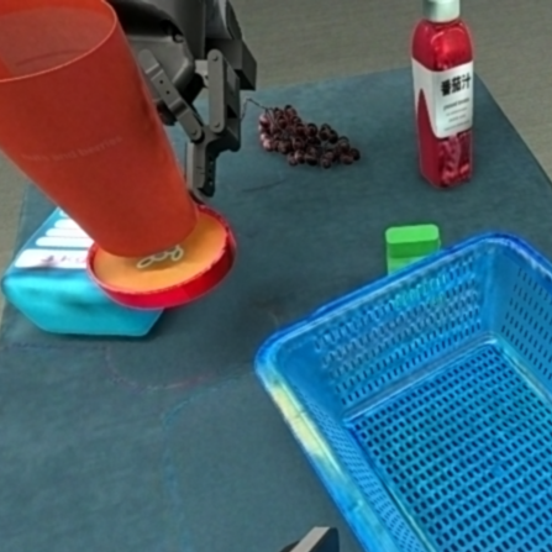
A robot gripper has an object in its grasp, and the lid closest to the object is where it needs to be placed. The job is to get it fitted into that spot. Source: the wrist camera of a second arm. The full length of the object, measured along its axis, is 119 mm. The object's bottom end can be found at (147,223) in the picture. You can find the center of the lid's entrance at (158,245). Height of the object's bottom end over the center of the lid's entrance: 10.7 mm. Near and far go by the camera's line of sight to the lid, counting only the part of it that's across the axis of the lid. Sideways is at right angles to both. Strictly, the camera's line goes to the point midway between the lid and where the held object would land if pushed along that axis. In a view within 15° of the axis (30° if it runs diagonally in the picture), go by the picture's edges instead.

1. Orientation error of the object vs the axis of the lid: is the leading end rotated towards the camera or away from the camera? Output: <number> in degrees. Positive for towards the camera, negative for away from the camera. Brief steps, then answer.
If it were straight, the object would be seen about 62° from end-on
It's seen about 60° from end-on
Its tail end leans 62 - 60 = 2° towards the camera, so its leading end points away from the camera
So: -2
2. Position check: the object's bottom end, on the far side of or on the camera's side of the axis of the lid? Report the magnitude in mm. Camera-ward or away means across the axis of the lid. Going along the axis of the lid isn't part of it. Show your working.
Leading end at (147,223), lid at (158,245)
Gap along the axis ≈ 10.7 mm
Pushed straight in, it lands at (155,235)
Its miss has a component of 9.8 px away from the camera
Scale that way ≈ 0.74 px/mm
Offset = 9.8 / 0.74 = 13.2 mm
So: Far side, 13.2 mm
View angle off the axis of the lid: 60°
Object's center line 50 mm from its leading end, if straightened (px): (103,158)
